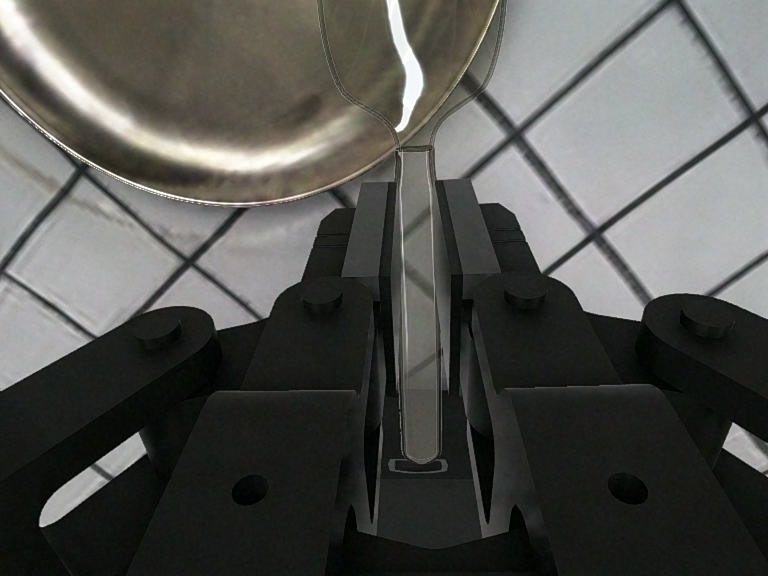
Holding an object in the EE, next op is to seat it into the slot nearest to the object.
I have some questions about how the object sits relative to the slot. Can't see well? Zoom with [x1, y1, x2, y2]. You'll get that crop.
[340, 370, 520, 550]
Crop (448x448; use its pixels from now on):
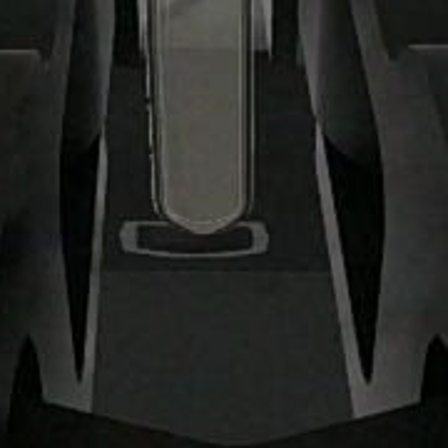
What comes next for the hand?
Swing the object's tail end 4.7 deg away from the camera, pivoting on its leading end. Shift the object 1.1 mm left and 3.8 mm away from the camera. Then slide it straight in.
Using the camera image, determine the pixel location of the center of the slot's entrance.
[193, 239]
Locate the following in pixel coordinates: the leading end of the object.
[204, 233]
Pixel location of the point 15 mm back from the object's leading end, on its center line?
[201, 130]
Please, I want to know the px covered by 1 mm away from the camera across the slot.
6.5
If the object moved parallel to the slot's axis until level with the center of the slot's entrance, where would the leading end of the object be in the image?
[204, 265]
